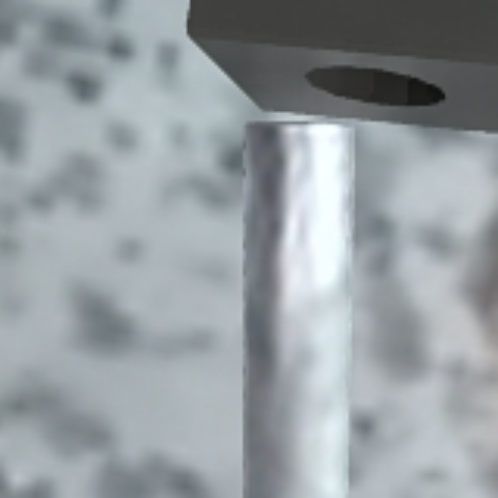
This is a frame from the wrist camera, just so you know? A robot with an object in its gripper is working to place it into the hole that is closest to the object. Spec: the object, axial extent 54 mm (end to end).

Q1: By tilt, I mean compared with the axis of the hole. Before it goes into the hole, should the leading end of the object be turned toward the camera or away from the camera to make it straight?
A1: away

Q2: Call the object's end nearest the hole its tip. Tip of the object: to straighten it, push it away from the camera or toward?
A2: Away

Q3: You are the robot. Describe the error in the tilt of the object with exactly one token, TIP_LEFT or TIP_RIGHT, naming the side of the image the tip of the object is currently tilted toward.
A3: TIP_LEFT

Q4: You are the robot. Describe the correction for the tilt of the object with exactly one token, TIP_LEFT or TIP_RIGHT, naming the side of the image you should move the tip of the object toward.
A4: TIP_RIGHT

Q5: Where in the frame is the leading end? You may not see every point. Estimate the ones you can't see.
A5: (299, 125)

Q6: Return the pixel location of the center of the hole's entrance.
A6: (375, 87)

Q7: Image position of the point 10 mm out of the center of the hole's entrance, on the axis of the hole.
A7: (355, 223)

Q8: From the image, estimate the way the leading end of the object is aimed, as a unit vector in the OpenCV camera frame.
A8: [0.03, -0.97, -0.24]

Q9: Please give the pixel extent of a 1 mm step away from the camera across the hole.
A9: 3.4

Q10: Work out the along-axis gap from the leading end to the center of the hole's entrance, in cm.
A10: 0.3

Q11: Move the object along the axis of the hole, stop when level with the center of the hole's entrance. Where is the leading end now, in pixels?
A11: (306, 77)

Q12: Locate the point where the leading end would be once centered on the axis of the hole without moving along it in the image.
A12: (368, 134)

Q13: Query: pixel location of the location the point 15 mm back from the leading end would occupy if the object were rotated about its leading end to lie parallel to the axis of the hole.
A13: (270, 330)

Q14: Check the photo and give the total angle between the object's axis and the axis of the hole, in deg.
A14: 17
